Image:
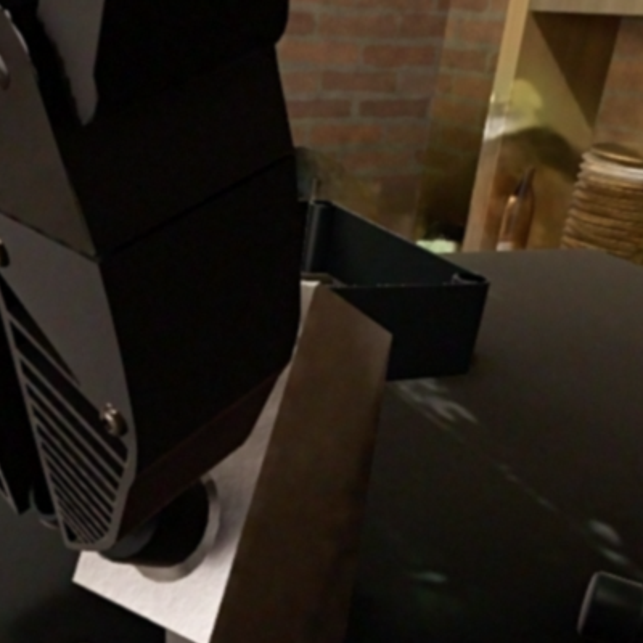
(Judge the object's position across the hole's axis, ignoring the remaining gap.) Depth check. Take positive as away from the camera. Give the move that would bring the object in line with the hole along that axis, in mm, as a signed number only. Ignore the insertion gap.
+3.7
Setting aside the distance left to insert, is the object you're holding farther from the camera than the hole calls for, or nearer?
Nearer
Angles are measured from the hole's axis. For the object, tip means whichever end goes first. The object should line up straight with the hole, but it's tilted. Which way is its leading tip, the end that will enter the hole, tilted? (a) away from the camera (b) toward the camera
a
